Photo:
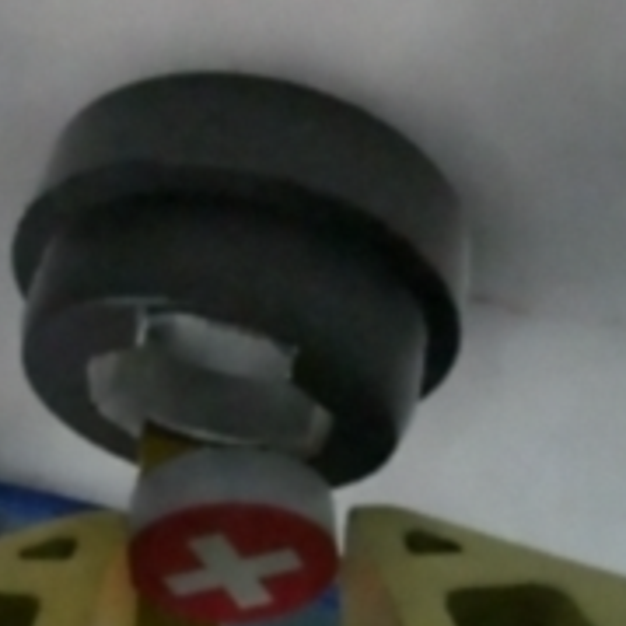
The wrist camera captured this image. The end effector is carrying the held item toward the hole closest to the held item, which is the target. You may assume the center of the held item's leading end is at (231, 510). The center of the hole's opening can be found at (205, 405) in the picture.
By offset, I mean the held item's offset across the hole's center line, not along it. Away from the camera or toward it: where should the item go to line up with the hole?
Toward it
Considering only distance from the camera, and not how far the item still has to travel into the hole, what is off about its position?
It is too far from the camera
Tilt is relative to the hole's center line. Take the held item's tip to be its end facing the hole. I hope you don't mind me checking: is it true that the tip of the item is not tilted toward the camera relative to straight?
Yes
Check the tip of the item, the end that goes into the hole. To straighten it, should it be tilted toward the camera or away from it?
Toward the camera
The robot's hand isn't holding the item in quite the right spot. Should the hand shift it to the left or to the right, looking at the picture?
It should shift it to the left.
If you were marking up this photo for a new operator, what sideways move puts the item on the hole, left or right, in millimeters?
Left, 5 mm
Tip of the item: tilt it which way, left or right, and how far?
10.8° to the right
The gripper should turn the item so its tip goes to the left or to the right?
So the tip goes to the right.
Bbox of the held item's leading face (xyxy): [128, 444, 334, 565]
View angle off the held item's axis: 53.8°
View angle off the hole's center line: 63.0°
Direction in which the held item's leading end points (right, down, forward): [0.00, -0.62, 0.78]
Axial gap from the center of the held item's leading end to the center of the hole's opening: 8 mm
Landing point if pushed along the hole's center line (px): (247, 443)
